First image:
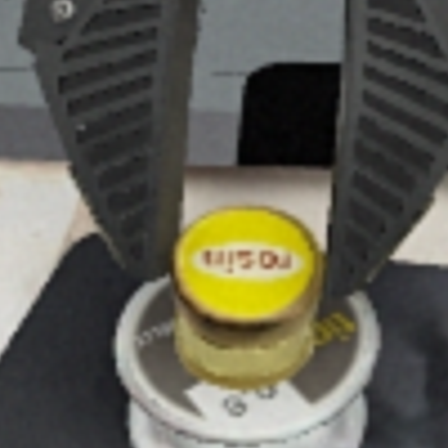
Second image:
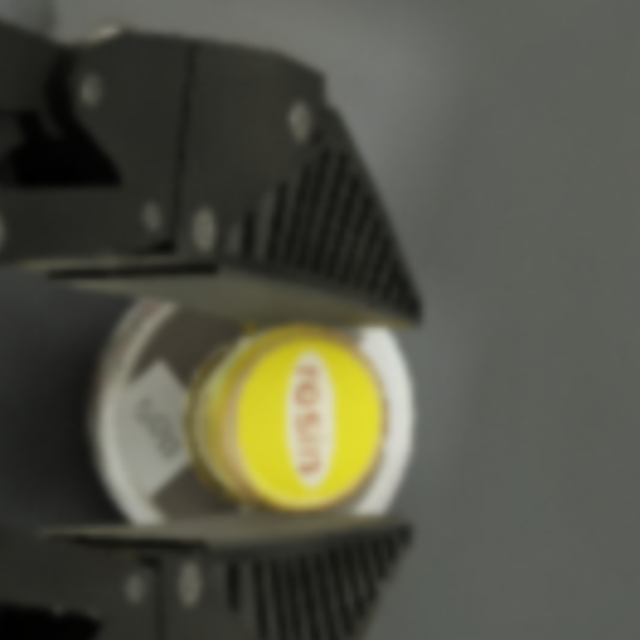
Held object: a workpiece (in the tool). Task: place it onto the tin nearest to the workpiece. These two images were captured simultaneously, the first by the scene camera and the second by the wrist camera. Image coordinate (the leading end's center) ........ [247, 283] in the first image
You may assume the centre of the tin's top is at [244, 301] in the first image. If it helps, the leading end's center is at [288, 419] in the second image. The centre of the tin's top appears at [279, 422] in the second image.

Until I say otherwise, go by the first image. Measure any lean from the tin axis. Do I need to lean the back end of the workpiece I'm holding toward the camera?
No.
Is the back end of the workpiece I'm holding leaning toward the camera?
Yes.
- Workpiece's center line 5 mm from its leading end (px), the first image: [247, 269]
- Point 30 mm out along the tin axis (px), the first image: [244, 187]
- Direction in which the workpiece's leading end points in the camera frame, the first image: [0.04, 0.70, 0.72]
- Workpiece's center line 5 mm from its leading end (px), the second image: [301, 419]
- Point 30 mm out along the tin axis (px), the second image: [324, 425]
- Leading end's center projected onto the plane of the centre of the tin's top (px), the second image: [281, 418]
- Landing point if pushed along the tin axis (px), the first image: [247, 303]
